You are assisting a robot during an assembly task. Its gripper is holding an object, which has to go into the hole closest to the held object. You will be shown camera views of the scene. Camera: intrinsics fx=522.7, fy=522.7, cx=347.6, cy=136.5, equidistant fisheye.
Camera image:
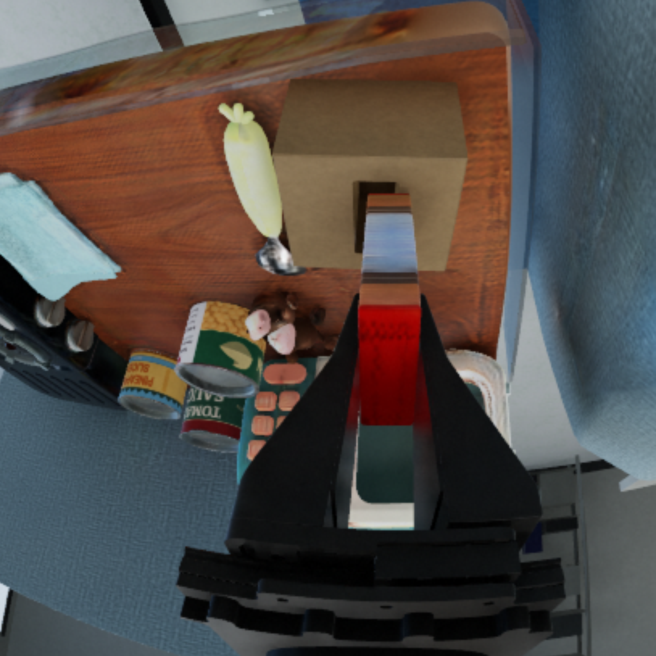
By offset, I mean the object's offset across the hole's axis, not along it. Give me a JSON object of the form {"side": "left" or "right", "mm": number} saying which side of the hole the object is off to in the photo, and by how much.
{"side": "right", "mm": 5.9}

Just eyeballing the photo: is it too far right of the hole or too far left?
It's too far right.

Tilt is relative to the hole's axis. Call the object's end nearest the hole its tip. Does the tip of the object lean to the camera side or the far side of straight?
It leans to the far side, by 25°.
